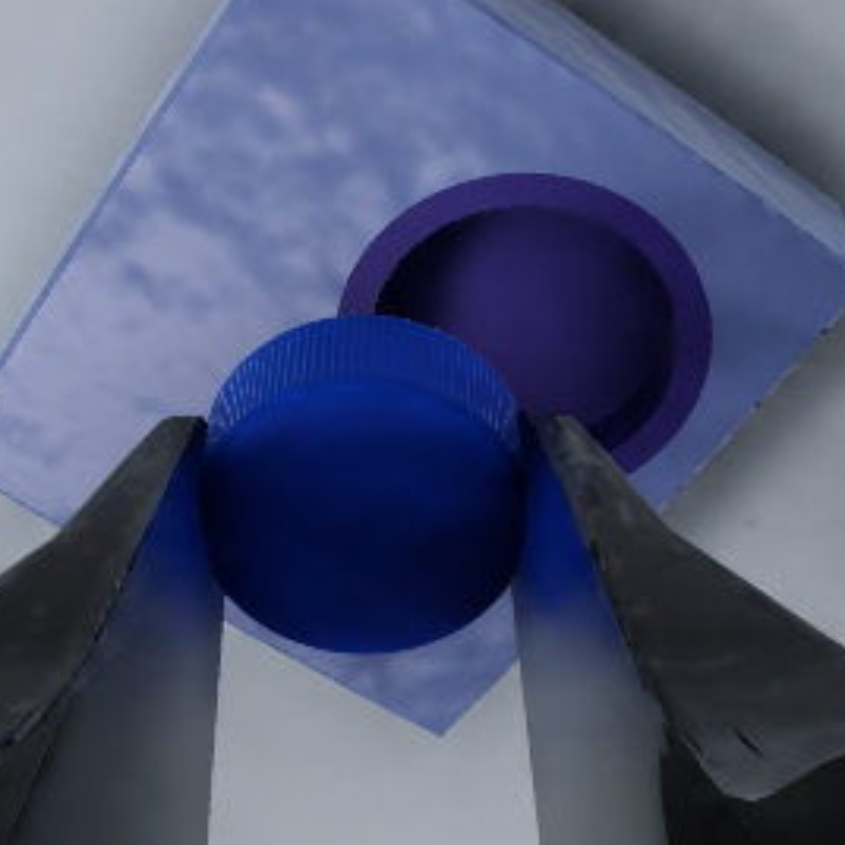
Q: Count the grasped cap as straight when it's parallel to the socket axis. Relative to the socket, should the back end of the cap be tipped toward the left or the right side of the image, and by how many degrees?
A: Toward the left side, 3 degrees

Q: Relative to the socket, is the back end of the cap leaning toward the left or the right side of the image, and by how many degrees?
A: Toward the right side, 3 degrees

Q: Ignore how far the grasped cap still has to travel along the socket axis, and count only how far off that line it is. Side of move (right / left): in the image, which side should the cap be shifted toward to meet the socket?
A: Right
